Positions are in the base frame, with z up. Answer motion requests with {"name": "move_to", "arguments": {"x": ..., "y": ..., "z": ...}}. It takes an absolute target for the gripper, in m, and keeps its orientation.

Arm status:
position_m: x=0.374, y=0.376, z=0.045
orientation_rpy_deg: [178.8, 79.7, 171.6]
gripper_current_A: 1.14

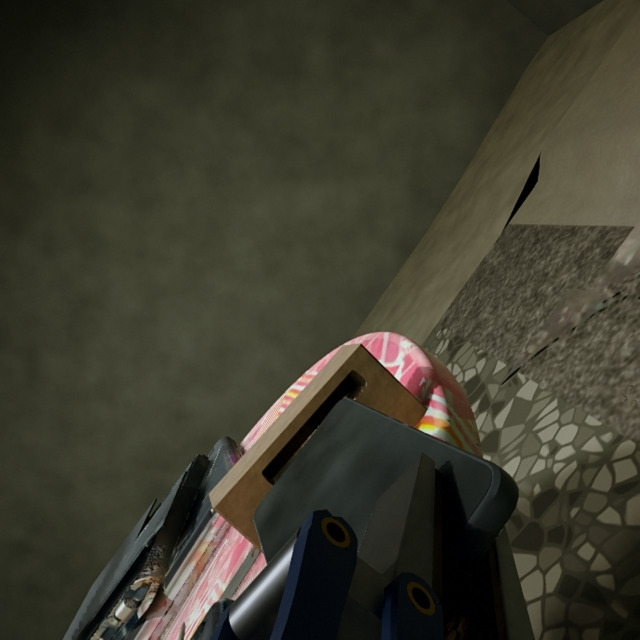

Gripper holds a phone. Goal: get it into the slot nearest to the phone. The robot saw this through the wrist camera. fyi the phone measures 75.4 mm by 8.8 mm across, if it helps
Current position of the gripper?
x=0.374, y=0.376, z=0.045
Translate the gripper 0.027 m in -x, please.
{"name": "move_to", "arguments": {"x": 0.347, "y": 0.376, "z": 0.045}}
